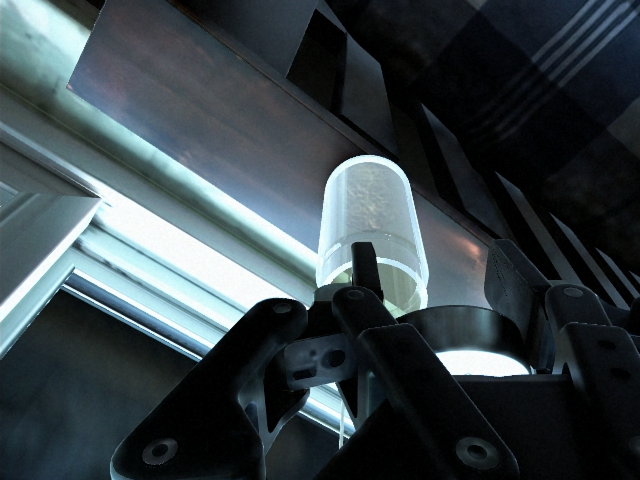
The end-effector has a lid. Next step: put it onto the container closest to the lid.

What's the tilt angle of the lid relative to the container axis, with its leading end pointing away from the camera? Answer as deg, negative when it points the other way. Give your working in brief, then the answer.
If it were straight, the lid would be seen about 45° from end-on
It's seen about 62° from end-on
Its tail end leans 62 - 45 = 17° farther from the camera, so its leading end points closer to the camera
Answer: -17
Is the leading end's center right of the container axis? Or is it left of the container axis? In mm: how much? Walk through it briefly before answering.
Leading end at [443, 344], container at [373, 301]
Gap along the axis ≈ 26.7 mm
Pushed straight on, it lands at [431, 290]
Its miss has a component of 59.4 px right
Scale that way ≈ 2.88 px/mm
Offset = 59.4 / 2.88 = 20.6 mm
Answer: Right, 20.6 mm
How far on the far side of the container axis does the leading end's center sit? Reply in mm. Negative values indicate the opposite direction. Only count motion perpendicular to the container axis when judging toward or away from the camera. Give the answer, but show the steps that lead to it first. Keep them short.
Leading end at [443, 344], container at [373, 301]
Gap along the axis ≈ 26.7 mm
Pushed straight on, it lands at [431, 290]
Its miss has a component of 4.5 px closer to the camera
Scale that way ≈ 2.23 px/mm
Offset = 4.5 / 2.23 = 2.0 mm
Answer: -2.0
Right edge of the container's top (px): [428, 295]
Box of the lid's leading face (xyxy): [370, 304, 520, 377]
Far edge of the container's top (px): [380, 341]
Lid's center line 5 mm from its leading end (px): [446, 360]
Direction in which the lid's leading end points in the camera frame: [0.02, -0.75, 0.66]
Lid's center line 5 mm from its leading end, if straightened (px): [446, 357]
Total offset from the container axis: 20.7 mm
